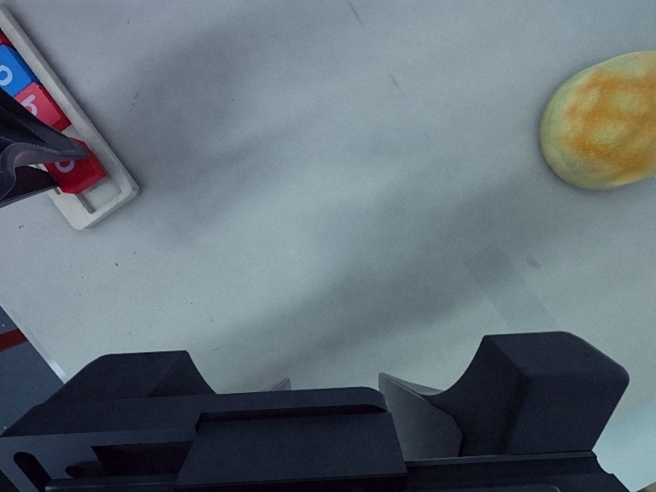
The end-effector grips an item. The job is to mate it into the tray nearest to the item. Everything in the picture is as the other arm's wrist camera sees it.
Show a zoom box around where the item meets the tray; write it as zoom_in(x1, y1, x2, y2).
zoom_in(10, 90, 190, 270)
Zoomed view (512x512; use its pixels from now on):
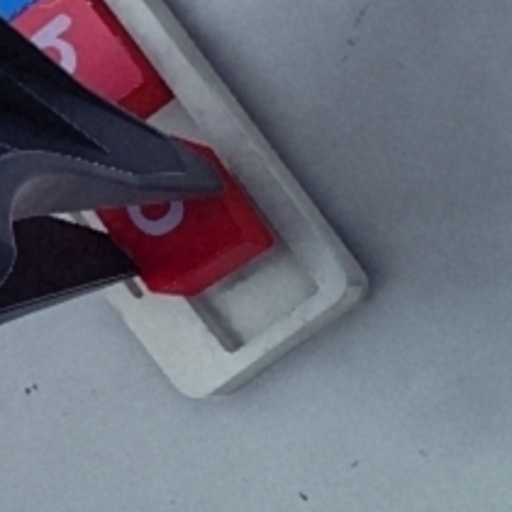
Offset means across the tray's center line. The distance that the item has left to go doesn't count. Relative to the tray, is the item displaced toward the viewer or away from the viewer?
Toward the viewer
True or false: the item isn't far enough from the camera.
True
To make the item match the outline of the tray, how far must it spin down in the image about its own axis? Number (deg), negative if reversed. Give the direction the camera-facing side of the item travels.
-3
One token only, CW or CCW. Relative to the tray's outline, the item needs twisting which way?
CCW
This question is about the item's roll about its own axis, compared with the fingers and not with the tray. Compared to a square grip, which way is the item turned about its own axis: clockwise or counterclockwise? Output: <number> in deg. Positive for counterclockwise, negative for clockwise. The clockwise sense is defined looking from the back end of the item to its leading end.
-11
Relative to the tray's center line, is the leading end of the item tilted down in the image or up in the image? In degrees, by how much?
0°
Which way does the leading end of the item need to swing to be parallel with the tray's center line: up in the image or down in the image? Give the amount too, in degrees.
0°
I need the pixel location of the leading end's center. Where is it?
(198, 223)
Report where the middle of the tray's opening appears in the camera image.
(196, 219)
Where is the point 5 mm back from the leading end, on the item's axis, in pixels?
(179, 219)
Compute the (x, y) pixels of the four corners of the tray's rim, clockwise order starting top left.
(68, 148), (162, 77), (322, 289), (229, 356)
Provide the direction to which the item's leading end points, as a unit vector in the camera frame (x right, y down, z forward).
[0.00, -0.11, 0.99]
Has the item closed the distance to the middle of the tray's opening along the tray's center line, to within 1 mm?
Yes
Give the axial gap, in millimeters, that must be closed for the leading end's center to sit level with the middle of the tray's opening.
0.6 mm
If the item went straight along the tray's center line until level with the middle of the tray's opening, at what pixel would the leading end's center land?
(201, 223)
